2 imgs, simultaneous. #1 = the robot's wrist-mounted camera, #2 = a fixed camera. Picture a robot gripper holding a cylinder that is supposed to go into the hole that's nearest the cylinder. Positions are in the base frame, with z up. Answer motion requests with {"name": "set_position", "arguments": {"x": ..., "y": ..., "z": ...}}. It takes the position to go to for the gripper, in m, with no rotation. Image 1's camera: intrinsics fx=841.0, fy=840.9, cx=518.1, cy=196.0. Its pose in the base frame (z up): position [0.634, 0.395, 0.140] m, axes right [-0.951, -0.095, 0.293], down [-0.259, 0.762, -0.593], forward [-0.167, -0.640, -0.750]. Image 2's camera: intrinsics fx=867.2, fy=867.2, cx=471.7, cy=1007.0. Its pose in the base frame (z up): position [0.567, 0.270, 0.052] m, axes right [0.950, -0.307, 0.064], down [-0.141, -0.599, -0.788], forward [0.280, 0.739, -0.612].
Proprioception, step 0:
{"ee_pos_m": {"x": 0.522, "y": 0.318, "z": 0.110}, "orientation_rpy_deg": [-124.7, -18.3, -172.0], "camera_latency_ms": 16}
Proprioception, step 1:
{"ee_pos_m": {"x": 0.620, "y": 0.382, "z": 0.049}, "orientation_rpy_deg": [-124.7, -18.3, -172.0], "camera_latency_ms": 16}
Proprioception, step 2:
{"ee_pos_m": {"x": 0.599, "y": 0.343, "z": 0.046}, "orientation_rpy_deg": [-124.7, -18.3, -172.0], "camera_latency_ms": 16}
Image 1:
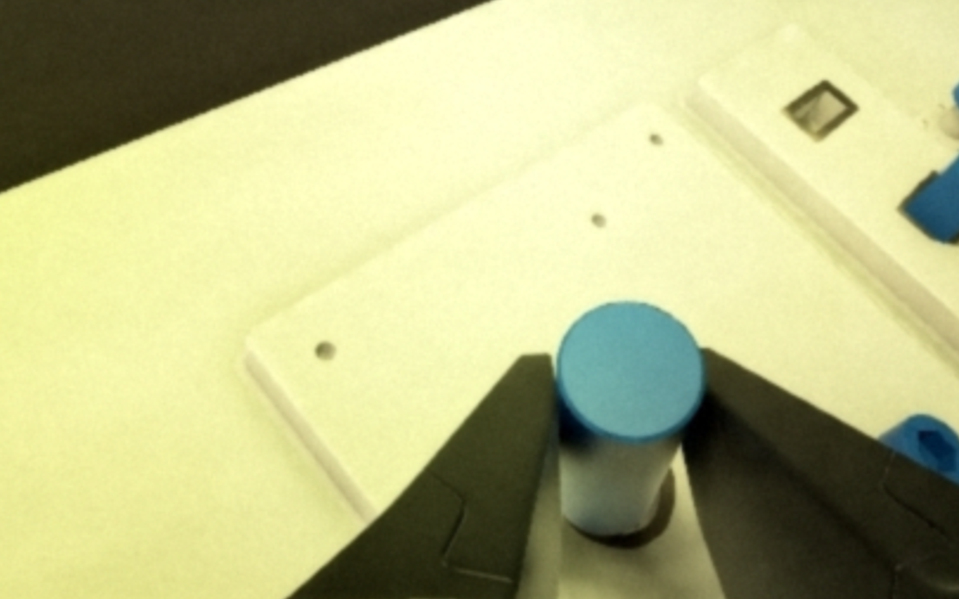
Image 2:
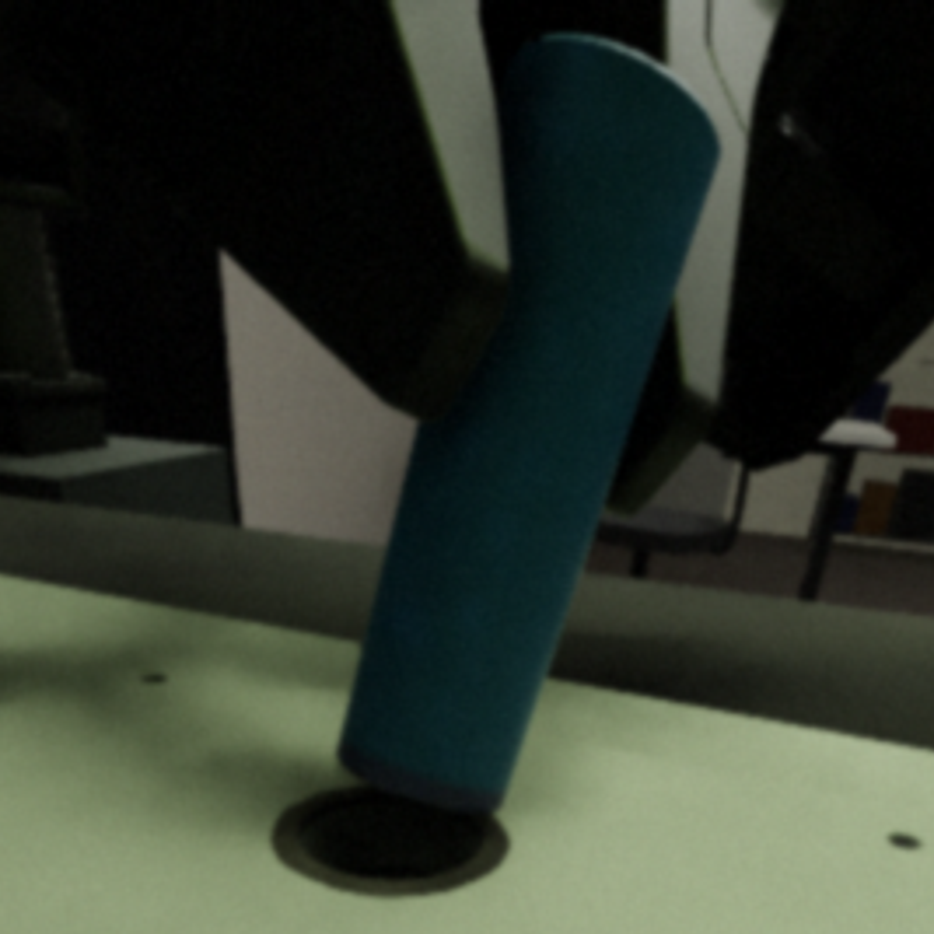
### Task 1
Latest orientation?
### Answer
[-124.7, -18.3, -172.0]
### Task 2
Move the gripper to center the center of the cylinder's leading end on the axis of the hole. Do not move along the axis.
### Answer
{"name": "set_position", "arguments": {"x": 0.596, "y": 0.341, "z": 0.046}}
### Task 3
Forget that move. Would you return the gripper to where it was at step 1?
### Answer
{"name": "set_position", "arguments": {"x": 0.620, "y": 0.382, "z": 0.049}}
